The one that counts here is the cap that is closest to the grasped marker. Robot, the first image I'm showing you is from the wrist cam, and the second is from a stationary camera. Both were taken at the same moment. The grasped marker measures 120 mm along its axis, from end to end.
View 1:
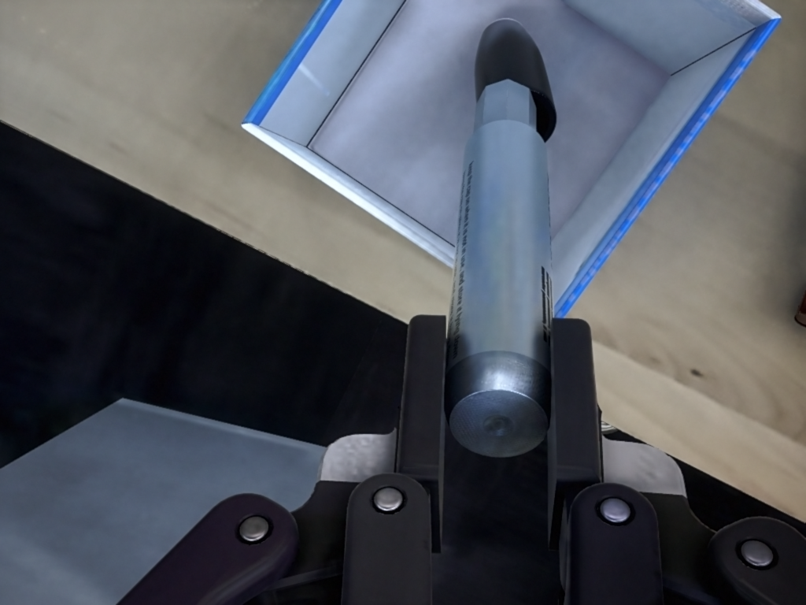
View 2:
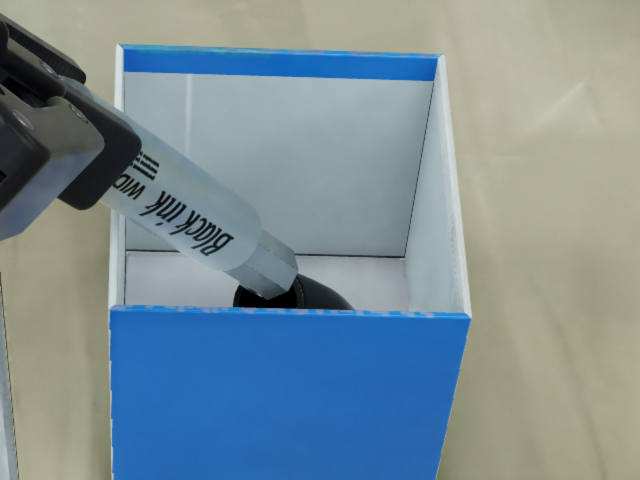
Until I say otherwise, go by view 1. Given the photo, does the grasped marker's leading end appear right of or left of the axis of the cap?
left
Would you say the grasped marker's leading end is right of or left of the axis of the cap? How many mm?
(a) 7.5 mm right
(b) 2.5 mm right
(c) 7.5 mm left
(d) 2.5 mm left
d
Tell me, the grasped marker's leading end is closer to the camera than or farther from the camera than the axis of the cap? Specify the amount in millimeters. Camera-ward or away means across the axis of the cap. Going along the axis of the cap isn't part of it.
closer, 8.5 mm
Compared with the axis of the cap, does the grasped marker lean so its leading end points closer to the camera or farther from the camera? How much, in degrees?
farther, 5.0 deg
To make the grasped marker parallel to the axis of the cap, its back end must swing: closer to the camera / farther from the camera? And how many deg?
farther, 5.0 deg
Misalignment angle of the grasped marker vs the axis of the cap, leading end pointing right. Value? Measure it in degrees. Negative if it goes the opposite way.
4.8
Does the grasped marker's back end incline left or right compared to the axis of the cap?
left
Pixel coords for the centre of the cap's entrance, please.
(517, 123)
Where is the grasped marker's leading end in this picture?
(505, 106)
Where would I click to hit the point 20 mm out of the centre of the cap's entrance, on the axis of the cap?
(524, 164)
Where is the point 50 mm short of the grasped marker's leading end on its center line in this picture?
(502, 208)
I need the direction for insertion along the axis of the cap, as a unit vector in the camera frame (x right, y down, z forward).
[0.00, -0.69, 0.72]
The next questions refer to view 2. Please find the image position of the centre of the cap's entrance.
(267, 304)
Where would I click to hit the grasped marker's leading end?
(272, 271)
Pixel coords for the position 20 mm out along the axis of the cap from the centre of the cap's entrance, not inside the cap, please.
(234, 291)
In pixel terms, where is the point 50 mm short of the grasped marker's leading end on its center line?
(182, 212)
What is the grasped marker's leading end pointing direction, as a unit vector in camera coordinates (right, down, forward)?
[0.43, 0.31, 0.85]
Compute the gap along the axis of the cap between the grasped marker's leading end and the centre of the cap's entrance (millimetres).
3.9 mm
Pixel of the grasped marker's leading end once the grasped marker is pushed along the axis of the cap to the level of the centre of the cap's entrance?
(278, 273)
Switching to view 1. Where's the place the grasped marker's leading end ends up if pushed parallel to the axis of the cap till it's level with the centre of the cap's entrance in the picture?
(504, 99)
